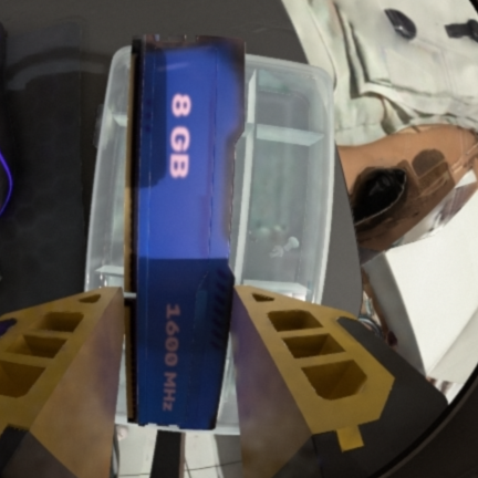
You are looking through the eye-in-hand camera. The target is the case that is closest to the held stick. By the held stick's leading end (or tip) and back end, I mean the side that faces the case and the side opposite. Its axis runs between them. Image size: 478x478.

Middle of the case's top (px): [211, 251]
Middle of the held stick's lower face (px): [187, 257]
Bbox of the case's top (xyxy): [80, 43, 333, 435]
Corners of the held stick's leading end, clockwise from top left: [148, 41], [242, 45], [214, 420], [140, 416]
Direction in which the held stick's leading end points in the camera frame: [0.06, -0.14, 0.99]
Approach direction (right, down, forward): [0.06, 0.01, 1.00]
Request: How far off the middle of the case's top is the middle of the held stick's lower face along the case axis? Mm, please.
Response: Can't tell exactly when looking along the axis: probably 3 to 15 mm. A side view would settle it.
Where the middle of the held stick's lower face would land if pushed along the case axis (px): [187, 253]
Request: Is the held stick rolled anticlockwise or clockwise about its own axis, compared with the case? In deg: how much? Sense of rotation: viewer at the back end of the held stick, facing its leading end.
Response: 3° anticlockwise
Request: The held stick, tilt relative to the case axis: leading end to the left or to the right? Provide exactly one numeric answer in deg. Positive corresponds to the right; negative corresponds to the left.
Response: 0
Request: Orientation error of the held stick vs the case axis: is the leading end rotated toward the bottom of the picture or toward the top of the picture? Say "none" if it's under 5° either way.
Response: Up
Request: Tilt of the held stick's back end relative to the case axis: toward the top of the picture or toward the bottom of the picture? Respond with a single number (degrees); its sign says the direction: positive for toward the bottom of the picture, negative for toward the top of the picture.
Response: +9
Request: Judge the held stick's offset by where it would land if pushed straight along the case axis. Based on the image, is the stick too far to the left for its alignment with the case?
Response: Yes
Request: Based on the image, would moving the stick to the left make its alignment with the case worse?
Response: Yes
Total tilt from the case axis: 9°
